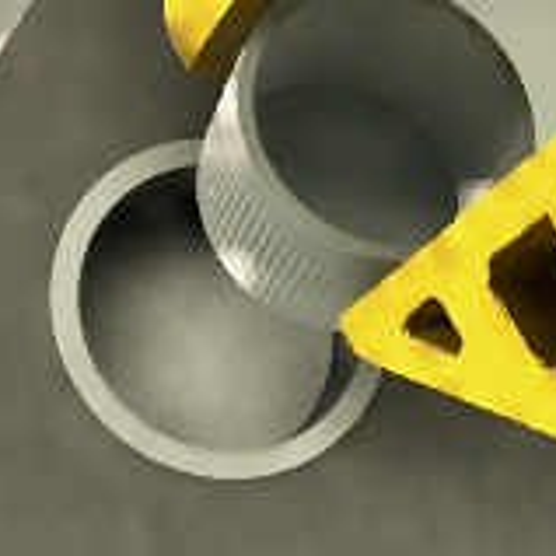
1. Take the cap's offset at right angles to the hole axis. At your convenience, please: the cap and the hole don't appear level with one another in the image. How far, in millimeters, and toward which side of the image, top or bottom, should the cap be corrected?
Toward the bottom, 7.7 mm
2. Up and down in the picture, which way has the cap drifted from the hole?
Up
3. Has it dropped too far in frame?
No
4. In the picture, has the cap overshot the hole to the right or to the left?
It has overshot to the right.
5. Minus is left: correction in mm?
-6.9 mm
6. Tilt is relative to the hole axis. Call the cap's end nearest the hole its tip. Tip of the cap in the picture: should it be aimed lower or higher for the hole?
higher
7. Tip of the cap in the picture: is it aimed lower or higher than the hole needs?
lower
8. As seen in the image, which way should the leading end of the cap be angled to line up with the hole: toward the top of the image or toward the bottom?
top
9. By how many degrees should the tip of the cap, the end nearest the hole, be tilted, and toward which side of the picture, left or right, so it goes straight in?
3.3° to the left
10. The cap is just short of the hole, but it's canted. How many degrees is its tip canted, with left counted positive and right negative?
-3.3°
